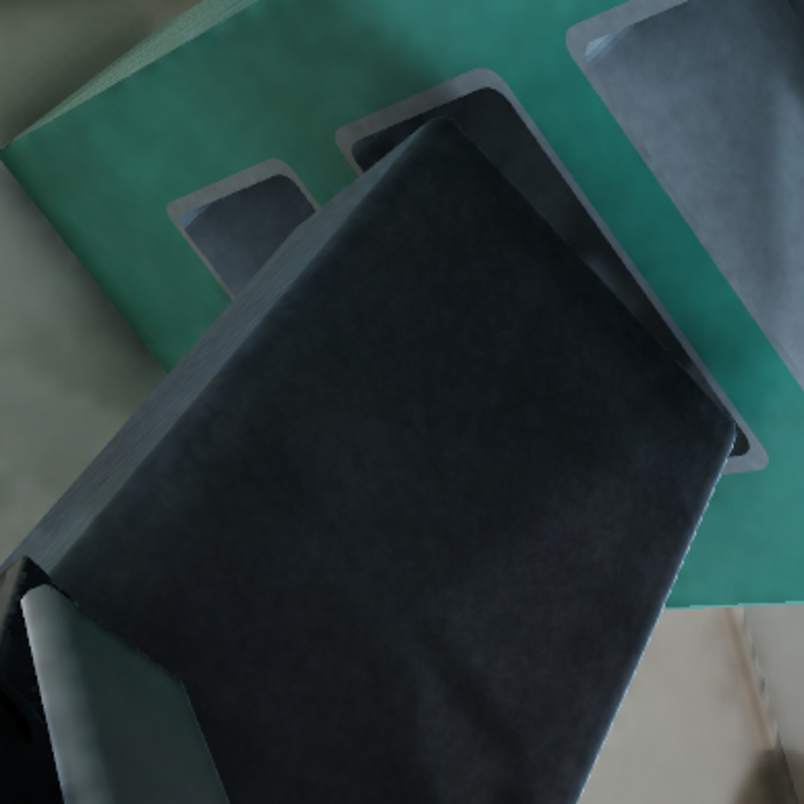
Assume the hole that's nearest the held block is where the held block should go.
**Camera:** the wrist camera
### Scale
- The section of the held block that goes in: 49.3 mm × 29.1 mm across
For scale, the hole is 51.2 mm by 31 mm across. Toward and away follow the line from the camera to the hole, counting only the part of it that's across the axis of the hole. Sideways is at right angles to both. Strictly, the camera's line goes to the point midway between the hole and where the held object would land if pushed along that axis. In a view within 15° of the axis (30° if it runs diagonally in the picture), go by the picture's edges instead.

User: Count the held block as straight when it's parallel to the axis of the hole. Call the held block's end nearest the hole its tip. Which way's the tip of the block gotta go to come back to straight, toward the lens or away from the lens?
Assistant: Toward
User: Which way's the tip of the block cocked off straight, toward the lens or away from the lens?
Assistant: Away
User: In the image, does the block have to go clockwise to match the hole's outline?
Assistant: Yes.
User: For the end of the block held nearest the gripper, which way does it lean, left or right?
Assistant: right
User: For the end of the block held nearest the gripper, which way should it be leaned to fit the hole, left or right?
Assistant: left
